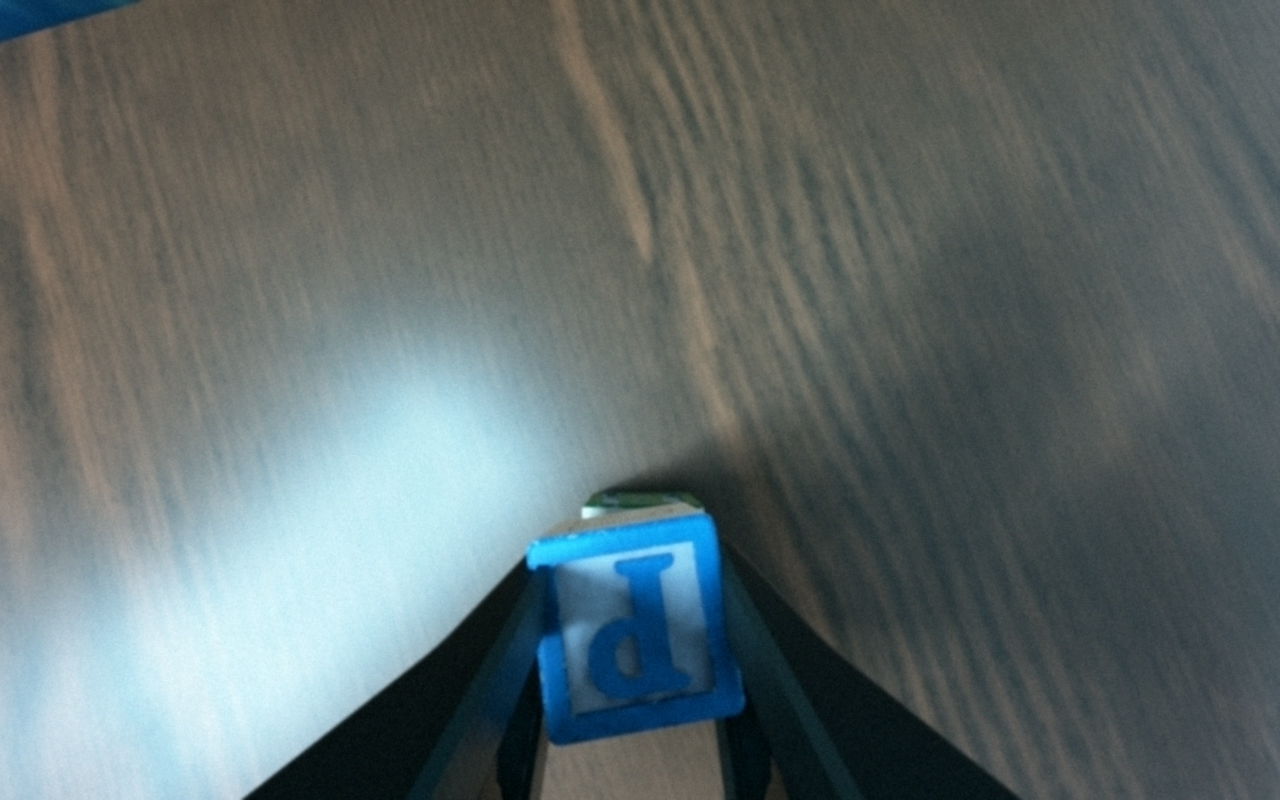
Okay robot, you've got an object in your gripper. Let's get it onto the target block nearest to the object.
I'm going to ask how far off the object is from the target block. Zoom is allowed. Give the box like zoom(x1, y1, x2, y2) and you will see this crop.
zoom(480, 430, 780, 730)
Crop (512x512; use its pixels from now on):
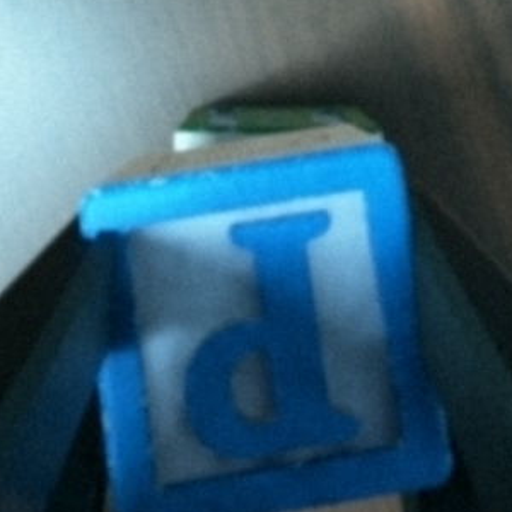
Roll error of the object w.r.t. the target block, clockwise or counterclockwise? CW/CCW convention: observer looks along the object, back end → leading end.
counterclockwise
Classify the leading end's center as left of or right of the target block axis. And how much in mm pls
2.6 mm left
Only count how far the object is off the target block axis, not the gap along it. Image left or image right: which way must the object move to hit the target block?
Image right
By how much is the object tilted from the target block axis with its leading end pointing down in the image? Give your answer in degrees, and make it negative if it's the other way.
4
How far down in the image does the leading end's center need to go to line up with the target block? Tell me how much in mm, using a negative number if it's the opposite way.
0.1
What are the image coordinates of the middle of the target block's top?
(278, 236)
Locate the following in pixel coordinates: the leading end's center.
(260, 259)
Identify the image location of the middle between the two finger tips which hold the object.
(264, 229)
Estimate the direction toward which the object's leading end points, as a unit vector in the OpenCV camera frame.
[-0.02, 0.16, 0.99]
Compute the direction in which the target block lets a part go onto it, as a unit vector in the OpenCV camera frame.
[-0.02, 0.10, 1.00]
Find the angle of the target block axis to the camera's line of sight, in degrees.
15
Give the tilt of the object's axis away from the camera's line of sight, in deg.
12
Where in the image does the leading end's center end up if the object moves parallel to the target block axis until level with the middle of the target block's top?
(260, 235)
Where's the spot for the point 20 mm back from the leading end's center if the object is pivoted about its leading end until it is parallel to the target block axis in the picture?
(261, 316)
